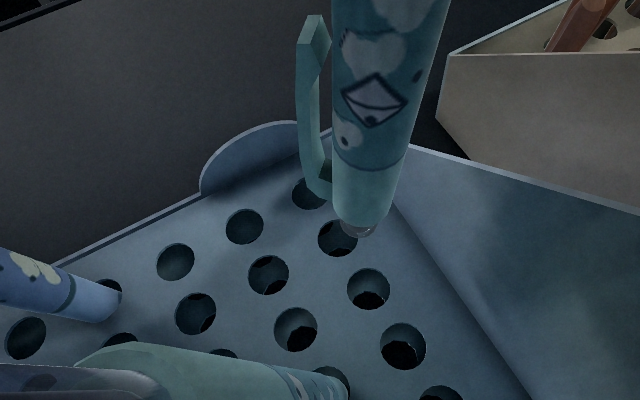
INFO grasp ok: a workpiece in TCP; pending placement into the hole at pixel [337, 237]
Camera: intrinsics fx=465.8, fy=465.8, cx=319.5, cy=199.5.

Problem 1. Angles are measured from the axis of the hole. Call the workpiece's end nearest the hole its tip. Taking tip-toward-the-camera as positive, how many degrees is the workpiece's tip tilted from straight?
-6 degrees

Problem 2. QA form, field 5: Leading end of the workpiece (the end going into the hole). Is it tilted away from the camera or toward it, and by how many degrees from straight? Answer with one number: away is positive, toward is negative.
6°

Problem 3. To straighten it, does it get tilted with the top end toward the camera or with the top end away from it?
Top away

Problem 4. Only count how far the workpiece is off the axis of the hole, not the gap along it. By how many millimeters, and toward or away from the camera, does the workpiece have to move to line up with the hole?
9.8 mm away from the camera.

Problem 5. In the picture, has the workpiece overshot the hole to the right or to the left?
It has overshot to the right.

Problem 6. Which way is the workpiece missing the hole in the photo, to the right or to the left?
It's missing it to the right.

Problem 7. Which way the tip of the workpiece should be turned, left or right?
It should be turned to the right.
